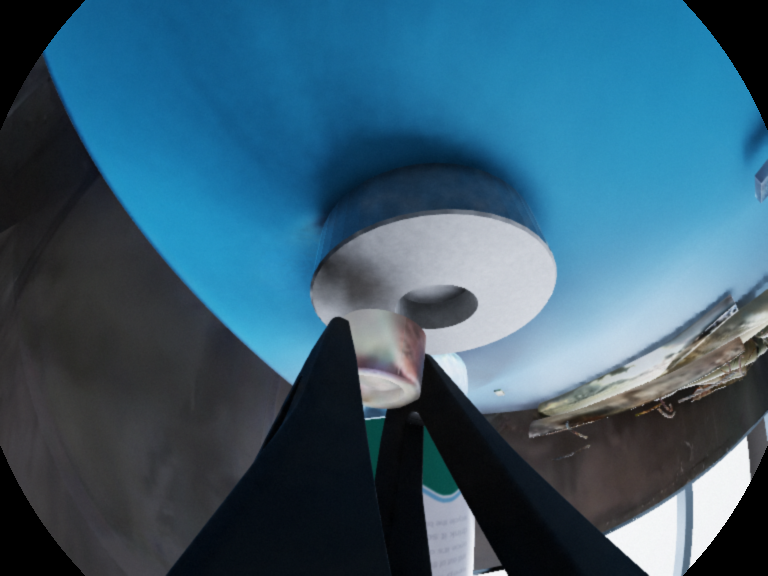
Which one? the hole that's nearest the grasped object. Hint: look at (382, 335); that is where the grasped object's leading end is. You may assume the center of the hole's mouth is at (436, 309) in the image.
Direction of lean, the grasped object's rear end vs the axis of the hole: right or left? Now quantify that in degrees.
Left, 8 deg
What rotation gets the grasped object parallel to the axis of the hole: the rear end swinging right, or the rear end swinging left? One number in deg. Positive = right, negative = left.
+8
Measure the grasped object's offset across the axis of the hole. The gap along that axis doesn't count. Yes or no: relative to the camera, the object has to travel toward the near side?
No
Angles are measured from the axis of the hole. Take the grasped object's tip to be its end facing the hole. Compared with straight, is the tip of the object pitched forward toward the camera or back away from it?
The tip is pitched back away from the camera.
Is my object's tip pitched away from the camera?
Yes.
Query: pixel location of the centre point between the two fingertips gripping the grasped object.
(372, 351)
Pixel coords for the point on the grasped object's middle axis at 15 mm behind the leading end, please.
(371, 392)
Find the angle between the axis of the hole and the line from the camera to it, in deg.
59 deg
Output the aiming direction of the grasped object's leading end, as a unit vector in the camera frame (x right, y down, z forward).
[0.16, -0.75, 0.65]
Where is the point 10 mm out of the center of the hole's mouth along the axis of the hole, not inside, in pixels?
(439, 343)
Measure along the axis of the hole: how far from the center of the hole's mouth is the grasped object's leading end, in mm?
8 mm
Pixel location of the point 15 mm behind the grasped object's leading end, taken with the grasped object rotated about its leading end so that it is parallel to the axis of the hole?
(381, 394)
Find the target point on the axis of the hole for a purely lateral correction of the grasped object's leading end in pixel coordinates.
(439, 337)
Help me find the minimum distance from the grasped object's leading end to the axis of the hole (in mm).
14 mm
